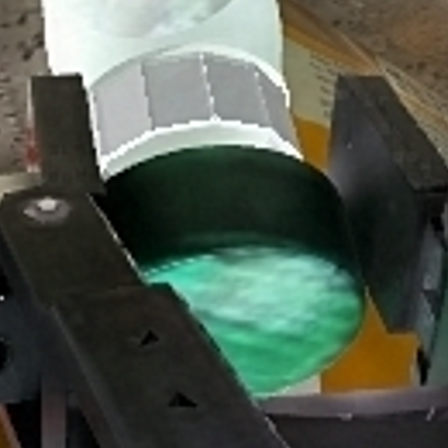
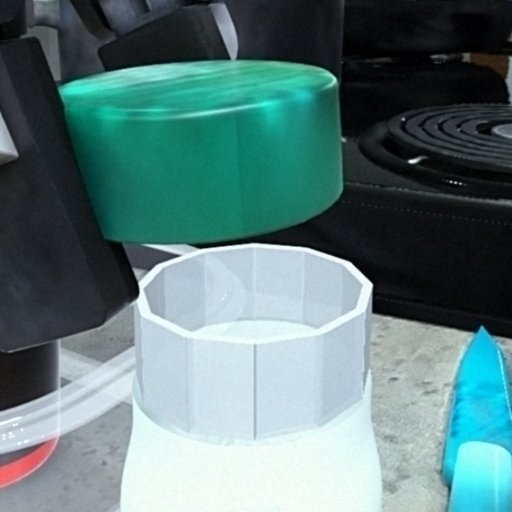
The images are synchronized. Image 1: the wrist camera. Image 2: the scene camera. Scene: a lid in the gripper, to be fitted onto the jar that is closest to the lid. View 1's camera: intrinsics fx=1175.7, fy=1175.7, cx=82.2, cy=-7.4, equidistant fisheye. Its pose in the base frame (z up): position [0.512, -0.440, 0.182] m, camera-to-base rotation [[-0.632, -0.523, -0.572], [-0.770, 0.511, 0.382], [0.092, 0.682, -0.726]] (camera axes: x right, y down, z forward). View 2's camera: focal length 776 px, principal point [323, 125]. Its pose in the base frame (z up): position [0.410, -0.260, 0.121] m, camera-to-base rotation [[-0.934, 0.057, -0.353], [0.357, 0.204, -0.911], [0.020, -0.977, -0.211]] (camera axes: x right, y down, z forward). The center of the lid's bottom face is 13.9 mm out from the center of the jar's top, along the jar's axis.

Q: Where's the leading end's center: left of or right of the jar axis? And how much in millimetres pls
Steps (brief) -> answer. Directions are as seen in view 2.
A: Leading end at [204, 195], jar at [254, 286]
Gap along the axis ≈ 13.9 mm
Pushed straight on, it lands at [205, 281]
Its miss has a component of 48.7 px left
Scale that way ≈ 6.55 px/mm
Offset = 48.7 / 6.55 = 7.4 mm
=> 7.4 mm left
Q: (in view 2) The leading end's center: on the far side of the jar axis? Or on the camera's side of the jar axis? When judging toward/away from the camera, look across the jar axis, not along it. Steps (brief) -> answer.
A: View 2: leading end at [204, 195], jar at [254, 286]
View 1: leading end at [205, 237], jar at [193, 193]
Let g be the gap along the axis, d the offset away from view 2's camera, and s the offset to the right in view 2
s ≈ -7.4 mm
In view 2 it looks 13.6 mm out along the axis: 0.91 g + 0.41 d + 0.01 s = 13.6
In view 1 it looks 0.5 mm across the axis (right is positive): 0.97 d + 0.25 s = 0.5
Solving: g = 13.9 mm, d = 2.4 mm
=> Far side
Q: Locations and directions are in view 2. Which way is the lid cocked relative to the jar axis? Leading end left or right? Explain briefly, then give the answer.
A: Leading end at [204, 195]
10 mm back along its center line: [200, 130]
If it were straight, that would be at [203, 130]
The difference has a component of 3.7 px left
At about 6.82 px/mm, that's 3.7 / 6.82 = 0.5 mm
Its back end leans asin(0.5 / 10) = 3° that way, so its leading end points right
=> Right
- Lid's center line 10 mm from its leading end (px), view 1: [215, 292]
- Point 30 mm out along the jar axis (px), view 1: [224, 357]
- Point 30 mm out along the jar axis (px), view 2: [254, 92]
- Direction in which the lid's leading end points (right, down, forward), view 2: [0.03, 0.98, 0.22]
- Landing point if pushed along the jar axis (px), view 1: [191, 163]
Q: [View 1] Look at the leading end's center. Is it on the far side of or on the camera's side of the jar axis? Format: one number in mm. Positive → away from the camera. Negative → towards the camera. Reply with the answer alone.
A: -7.8
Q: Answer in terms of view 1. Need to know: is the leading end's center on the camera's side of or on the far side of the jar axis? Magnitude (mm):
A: 7.8 mm to the camera's side
